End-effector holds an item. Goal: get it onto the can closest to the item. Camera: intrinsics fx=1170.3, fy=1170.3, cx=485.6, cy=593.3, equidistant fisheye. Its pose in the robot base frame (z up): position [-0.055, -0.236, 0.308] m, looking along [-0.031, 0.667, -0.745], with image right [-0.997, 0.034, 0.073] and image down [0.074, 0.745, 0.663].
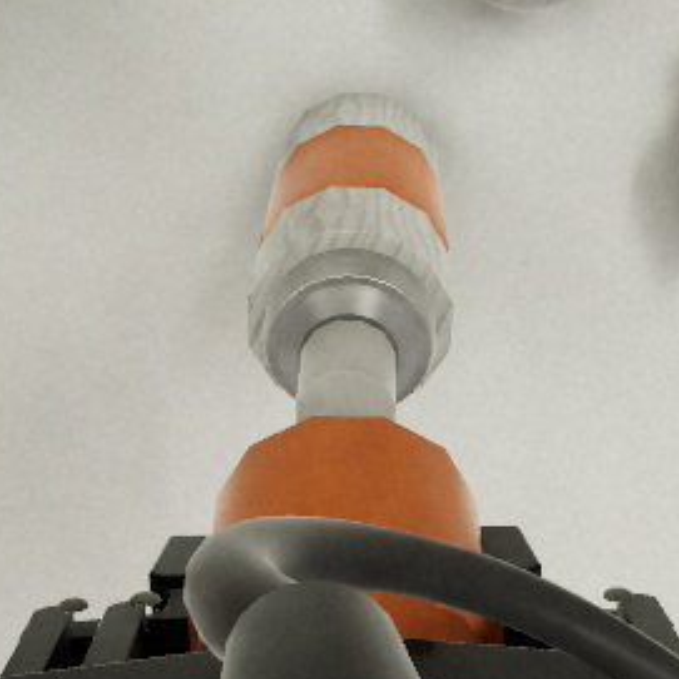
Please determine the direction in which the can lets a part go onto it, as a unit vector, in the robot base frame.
[0.00, 0.00, -1.00]
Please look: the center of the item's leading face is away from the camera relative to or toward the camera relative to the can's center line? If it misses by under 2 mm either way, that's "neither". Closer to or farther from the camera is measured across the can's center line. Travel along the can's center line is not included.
Away
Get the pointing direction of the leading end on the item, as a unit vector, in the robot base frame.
[0.02, 0.00, -1.00]
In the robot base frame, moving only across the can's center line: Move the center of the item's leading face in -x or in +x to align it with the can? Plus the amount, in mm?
0 mm
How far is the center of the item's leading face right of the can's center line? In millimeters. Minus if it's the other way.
+1
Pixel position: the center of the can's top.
(345, 414)
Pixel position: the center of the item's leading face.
(345, 522)
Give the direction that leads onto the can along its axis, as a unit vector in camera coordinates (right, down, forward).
[-0.07, -0.66, 0.74]
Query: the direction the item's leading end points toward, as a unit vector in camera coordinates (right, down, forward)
[-0.10, -0.66, 0.74]
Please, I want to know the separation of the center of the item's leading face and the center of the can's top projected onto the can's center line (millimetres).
27 mm
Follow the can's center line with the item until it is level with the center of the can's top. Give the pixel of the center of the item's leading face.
(349, 433)
